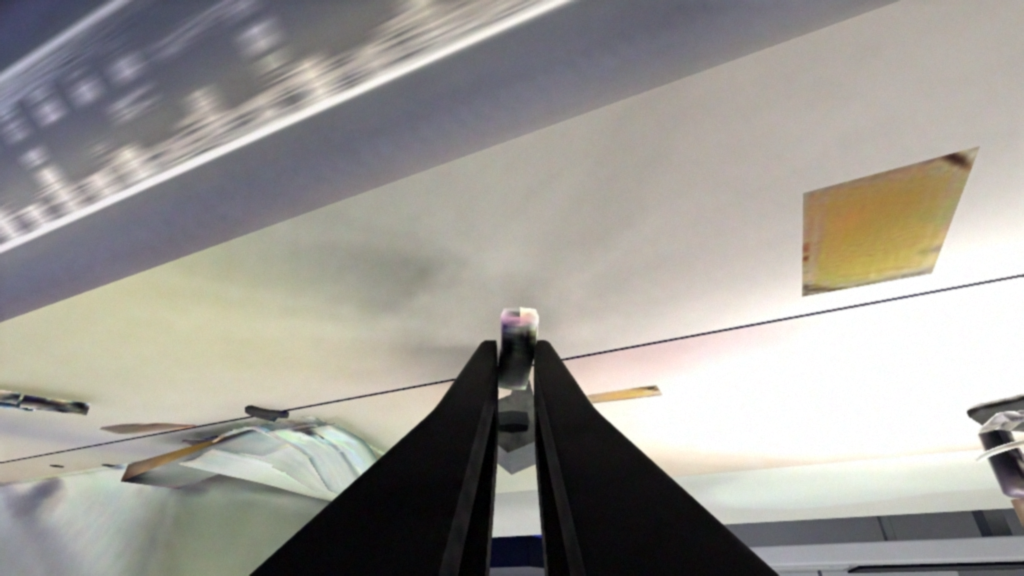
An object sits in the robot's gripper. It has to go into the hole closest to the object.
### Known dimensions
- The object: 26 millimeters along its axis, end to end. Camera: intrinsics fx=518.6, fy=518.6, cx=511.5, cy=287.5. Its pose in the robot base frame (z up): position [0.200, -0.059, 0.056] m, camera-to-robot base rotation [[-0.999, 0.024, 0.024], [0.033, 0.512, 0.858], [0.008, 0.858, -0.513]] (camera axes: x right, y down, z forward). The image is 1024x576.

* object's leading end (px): (512, 381)
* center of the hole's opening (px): (512, 421)
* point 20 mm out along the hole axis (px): (509, 393)
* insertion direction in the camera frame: [0.03, 0.51, 0.86]
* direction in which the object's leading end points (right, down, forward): [-0.06, 0.63, 0.77]
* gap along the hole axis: 9 mm
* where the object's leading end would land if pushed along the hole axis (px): (513, 394)
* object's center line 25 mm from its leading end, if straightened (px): (507, 335)

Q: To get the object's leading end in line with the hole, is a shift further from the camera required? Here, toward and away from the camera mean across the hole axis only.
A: no

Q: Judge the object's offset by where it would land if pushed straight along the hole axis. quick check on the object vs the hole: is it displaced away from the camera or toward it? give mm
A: away from the camera, 7 mm

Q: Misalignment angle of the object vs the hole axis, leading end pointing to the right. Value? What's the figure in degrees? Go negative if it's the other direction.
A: -6.0

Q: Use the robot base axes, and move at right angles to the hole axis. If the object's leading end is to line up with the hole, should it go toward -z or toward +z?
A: +z

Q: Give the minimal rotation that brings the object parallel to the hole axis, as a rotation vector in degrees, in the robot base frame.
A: [-8, 0, 5]

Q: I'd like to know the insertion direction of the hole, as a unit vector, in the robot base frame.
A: [0.00, 1.00, 0.00]

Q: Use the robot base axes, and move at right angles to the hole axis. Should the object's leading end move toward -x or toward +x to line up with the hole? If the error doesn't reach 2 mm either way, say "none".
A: none

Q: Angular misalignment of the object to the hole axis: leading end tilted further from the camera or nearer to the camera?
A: nearer

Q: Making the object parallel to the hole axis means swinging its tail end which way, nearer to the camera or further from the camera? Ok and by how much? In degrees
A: nearer, 8.0°
